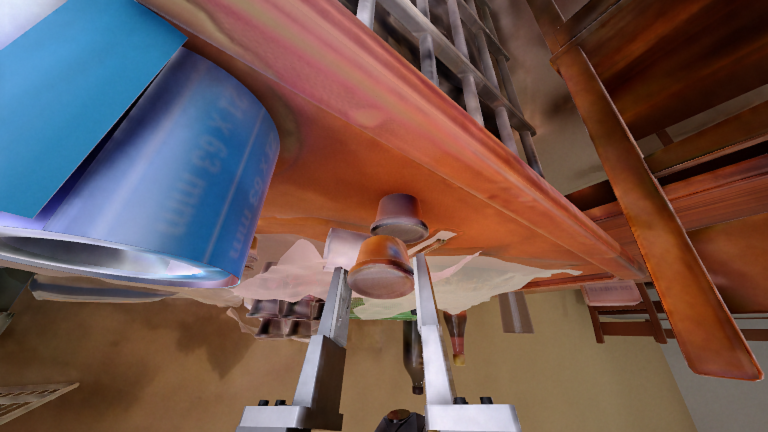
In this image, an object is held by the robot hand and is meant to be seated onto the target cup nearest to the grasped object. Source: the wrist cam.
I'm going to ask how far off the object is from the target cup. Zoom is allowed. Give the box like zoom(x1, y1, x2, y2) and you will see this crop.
zoom(280, 170, 440, 330)
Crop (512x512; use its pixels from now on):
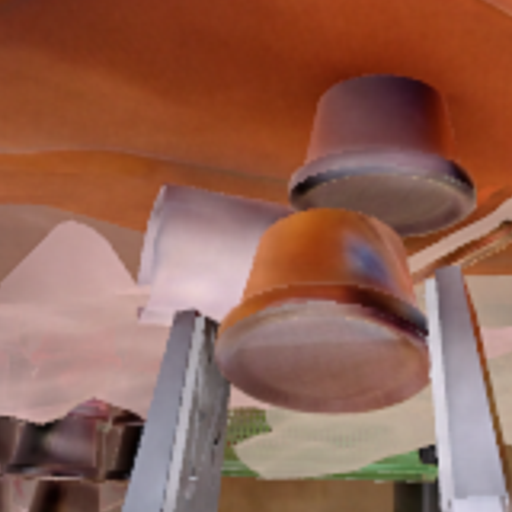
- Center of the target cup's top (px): (381, 208)
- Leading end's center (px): (331, 251)
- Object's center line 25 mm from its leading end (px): (327, 364)
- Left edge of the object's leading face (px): (257, 250)
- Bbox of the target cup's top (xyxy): [288, 168, 476, 239]
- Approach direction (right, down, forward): [0.03, -0.89, 0.45]
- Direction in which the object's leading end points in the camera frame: [0.03, -0.72, 0.69]
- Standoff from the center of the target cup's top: 12.2 mm
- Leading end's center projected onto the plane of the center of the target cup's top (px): (333, 196)

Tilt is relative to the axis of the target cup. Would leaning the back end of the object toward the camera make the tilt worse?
Yes

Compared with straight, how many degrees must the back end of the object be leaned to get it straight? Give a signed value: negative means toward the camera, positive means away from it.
+17°

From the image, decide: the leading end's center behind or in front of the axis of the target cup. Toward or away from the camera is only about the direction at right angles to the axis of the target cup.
In front
